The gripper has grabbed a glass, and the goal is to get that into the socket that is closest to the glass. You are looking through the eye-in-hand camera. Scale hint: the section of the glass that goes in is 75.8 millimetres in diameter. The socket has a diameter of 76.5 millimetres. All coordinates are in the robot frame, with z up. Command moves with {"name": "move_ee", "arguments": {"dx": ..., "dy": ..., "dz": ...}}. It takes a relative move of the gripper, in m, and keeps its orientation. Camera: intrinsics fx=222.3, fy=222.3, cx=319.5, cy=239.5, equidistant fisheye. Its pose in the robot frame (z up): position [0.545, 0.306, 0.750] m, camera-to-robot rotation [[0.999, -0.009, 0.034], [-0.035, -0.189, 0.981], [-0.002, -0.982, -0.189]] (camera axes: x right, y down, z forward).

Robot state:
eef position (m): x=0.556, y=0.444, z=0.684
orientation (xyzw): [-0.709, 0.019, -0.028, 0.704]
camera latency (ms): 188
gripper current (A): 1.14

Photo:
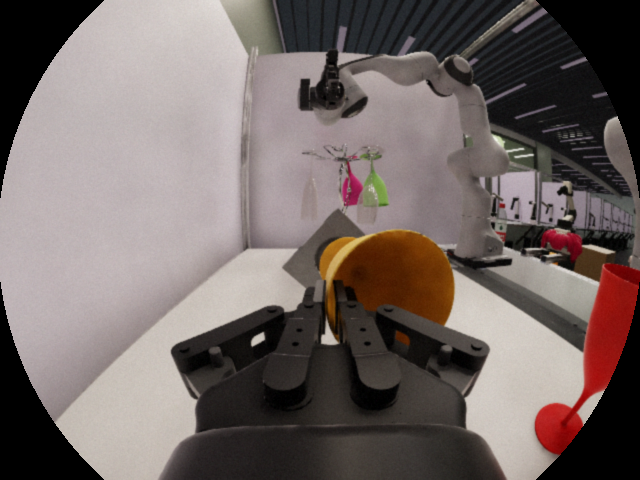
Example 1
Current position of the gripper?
x=0.556, y=0.444, z=0.684
